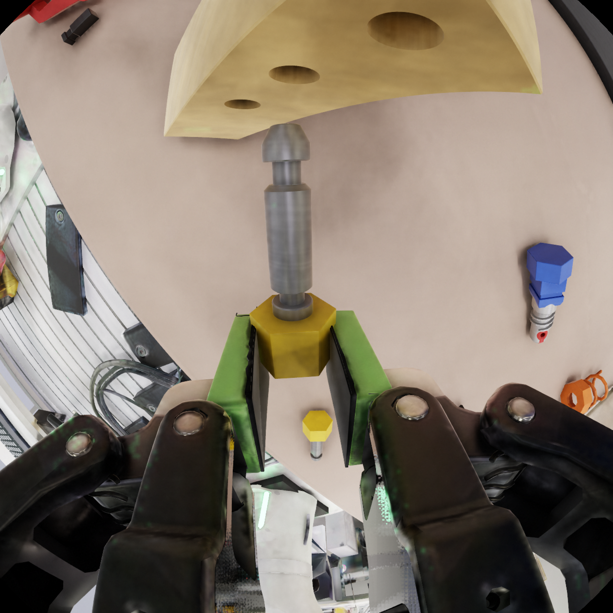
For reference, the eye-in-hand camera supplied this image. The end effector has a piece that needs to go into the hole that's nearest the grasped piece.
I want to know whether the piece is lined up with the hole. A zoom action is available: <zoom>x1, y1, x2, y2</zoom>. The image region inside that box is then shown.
<zoom>60, 0, 420, 360</zoom>
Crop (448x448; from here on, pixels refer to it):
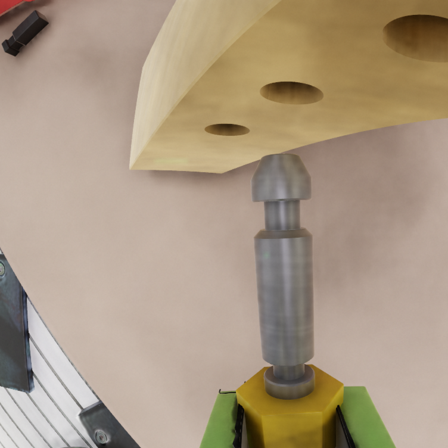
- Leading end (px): [280, 155]
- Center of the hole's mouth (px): [291, 93]
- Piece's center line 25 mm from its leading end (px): [285, 298]
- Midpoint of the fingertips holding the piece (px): [292, 429]
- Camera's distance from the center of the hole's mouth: 6.8 cm
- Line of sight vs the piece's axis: 82 deg
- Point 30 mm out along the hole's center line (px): [277, 254]
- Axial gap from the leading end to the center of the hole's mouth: 12.9 mm
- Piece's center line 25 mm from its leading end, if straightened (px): [269, 301]
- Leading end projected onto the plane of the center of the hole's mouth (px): [287, 87]
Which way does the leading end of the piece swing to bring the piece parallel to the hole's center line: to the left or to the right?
Right
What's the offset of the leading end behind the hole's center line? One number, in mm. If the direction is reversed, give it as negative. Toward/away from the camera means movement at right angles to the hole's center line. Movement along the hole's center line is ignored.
-2.8
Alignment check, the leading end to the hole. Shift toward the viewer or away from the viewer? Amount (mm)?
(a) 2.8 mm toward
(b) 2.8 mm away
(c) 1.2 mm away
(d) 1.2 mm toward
b
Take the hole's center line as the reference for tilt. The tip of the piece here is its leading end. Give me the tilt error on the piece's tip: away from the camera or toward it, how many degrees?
Toward the camera, 5°
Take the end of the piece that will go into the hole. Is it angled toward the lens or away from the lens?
Toward the lens
